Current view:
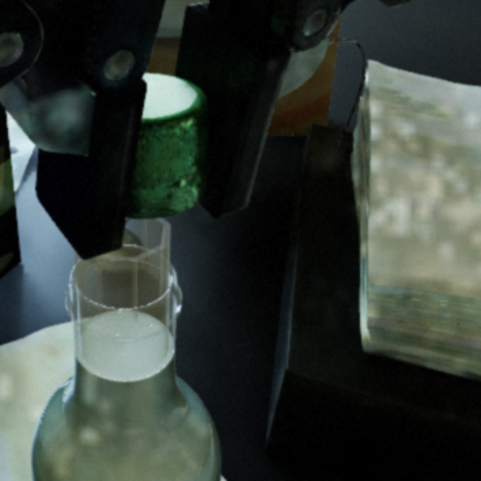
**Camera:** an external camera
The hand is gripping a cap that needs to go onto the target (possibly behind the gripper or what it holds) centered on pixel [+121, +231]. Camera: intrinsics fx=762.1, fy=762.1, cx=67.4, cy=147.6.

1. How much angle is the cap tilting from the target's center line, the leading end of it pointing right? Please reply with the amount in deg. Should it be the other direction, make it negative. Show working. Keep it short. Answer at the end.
Leading end at (142,185)
10 mm back along its center line: (142,141)
If it were straight, that would be at (142,141)
The difference has a component of 0.2 px left
At about 5.19 px/mm, that's 0.2 / 5.19 = 0.0 mm
Its upper end leans asin(0.0 / 10) = 0° that way
Answer: 0
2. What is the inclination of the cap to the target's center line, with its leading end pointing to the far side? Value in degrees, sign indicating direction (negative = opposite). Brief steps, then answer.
Leading end at (142,185)
10 mm back along its center line: (142,141)
If it were straight, that would be at (142,141)
The difference has a component of 0.7 px to the far side
At about 2.49 px/mm, that's 0.7 / 2.49 = 0.3 mm
Its upper end leans asin(0.3 / 10) = 2° that way, so its leading end points to the near side
Answer: -2
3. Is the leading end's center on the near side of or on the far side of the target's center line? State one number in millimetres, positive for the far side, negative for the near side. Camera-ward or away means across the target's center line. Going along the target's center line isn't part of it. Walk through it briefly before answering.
Leading end at (142,185), target at (121,231)
Gap along the axis ≈ 11.9 mm
Pushed straight on, it lands at (142,234)
Its miss has a component of 2.4 px to the near side
Scale that way ≈ 2.81 px/mm
Offset = 2.4 / 2.81 = 0.9 mm
Answer: -0.9
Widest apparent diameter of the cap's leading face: 127 px
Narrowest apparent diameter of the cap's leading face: 64 px
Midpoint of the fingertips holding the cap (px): (141,205)
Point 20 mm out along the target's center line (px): (120,148)
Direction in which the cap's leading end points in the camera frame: [0.05, 0.89, 0.46]
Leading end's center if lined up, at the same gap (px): (121,183)
